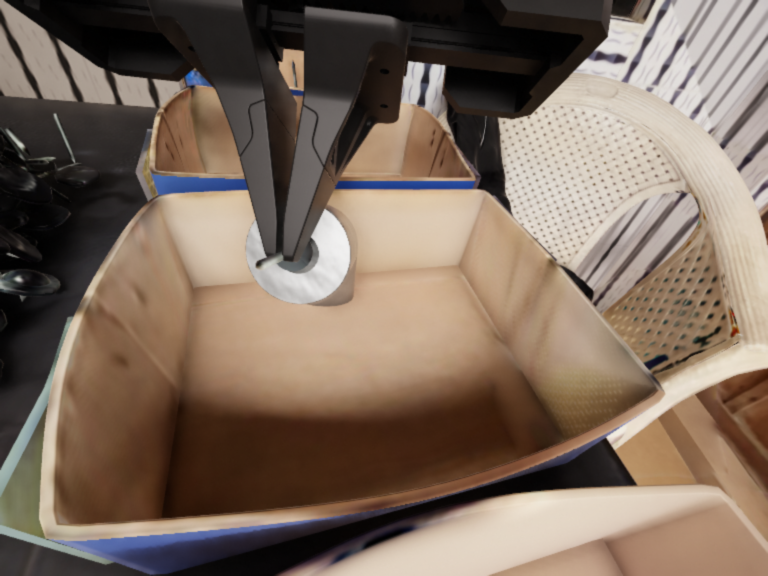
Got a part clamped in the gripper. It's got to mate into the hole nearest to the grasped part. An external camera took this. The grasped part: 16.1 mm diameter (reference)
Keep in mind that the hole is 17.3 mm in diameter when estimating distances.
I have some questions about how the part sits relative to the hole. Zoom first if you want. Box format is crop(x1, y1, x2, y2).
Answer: crop(240, 200, 340, 300)
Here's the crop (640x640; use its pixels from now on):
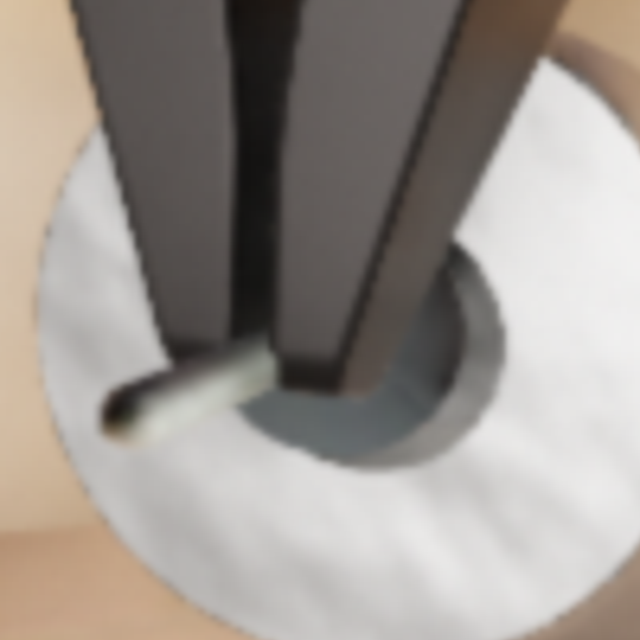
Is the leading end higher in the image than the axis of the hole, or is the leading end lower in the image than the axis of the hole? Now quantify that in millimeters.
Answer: Higher, 1.2 mm
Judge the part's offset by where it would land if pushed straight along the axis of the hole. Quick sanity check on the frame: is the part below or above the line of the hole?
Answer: Above
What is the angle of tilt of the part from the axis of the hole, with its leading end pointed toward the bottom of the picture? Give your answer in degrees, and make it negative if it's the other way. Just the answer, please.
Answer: -1
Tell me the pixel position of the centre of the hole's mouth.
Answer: (372, 342)
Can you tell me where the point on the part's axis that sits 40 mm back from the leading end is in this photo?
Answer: (120, 425)
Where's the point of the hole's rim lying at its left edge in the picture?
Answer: (236, 342)
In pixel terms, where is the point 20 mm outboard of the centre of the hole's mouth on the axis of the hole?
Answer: (286, 380)
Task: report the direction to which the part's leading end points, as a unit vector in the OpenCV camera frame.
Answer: [-0.01, -0.22, 0.98]
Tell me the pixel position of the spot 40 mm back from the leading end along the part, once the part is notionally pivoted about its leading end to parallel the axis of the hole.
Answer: (119, 415)
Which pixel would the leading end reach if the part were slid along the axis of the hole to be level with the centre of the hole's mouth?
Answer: (351, 323)
